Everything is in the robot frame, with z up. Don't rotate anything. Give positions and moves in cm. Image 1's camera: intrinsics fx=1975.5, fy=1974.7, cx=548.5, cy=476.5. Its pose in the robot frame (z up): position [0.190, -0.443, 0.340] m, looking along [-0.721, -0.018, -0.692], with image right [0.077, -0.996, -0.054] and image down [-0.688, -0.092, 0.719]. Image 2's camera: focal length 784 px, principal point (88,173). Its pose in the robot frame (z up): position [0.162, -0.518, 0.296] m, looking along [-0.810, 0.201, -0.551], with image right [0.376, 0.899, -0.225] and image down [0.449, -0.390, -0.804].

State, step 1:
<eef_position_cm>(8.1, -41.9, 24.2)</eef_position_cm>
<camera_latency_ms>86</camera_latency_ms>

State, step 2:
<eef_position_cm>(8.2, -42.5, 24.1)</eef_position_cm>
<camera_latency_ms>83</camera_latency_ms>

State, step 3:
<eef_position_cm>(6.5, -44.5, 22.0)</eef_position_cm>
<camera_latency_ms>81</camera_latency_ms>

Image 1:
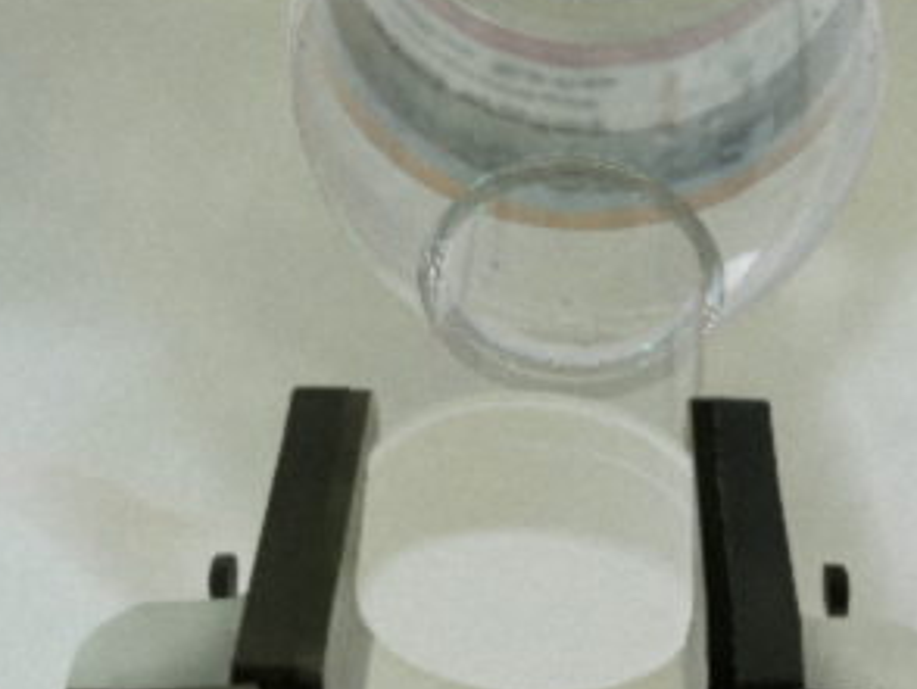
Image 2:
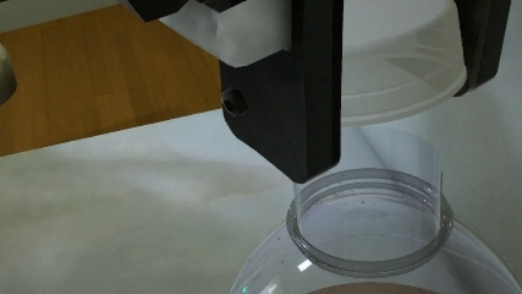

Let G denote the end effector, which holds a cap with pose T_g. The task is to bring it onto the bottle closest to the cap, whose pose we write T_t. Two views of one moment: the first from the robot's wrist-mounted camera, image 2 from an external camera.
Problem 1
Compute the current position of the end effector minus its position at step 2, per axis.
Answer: (-1.7, -2.0, -2.1)

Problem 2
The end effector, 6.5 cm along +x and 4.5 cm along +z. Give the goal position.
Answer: (13.0, -44.5, 26.5)

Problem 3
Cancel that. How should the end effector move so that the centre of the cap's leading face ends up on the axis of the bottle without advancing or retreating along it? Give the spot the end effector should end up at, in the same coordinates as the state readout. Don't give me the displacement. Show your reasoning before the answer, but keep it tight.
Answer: Now at (6.5, -44.5, 22.0)
Move by (0.0, -0.2, 0.0)
x: 6.5 + 0.0 = 6.5
y: -44.5 - 0.2 = -44.7
z: 22.0 + 0.0 = 22.0
So: (6.5, -44.7, 22.0)
